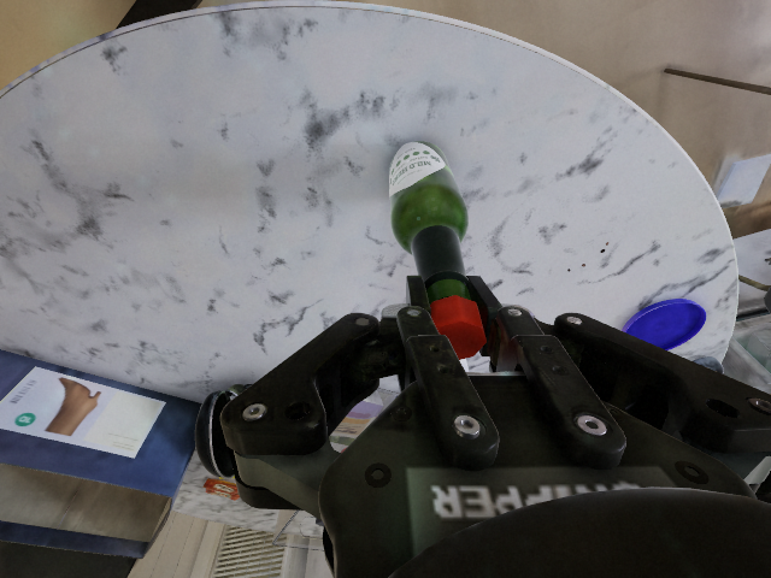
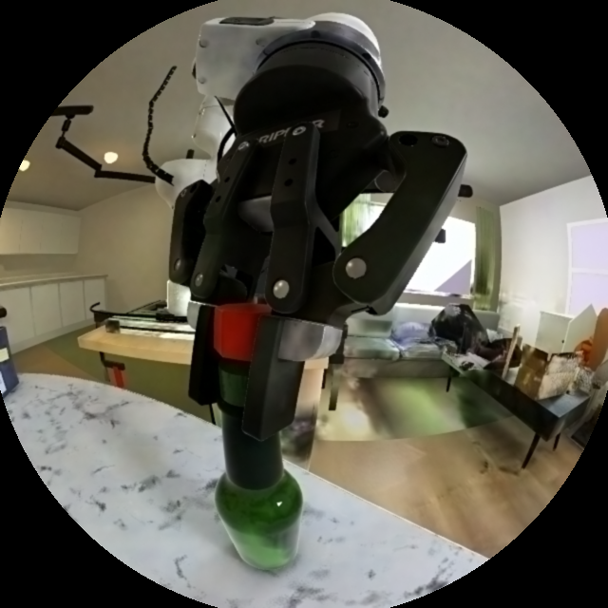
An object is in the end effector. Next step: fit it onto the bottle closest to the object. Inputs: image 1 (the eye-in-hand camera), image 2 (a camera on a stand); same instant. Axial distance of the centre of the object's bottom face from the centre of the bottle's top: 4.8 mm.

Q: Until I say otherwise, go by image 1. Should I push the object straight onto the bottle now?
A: No. Move the object 2.2 mm to the far side. Then slide it straight on.
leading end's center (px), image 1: (451, 317)
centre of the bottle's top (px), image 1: (450, 313)
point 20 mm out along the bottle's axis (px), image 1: (458, 348)
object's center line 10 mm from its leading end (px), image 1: (455, 334)
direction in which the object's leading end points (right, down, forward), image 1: [-0.01, -0.62, 0.78]
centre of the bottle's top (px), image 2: (246, 363)
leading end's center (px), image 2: (249, 348)
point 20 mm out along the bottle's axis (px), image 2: (246, 306)
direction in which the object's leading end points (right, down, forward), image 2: [-0.06, 0.99, 0.12]
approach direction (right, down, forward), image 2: [-0.06, 0.99, 0.13]
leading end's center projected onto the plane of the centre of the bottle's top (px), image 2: (249, 360)
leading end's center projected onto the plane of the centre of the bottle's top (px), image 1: (449, 309)
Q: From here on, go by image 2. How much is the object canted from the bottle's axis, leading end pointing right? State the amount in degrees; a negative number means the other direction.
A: -0.3
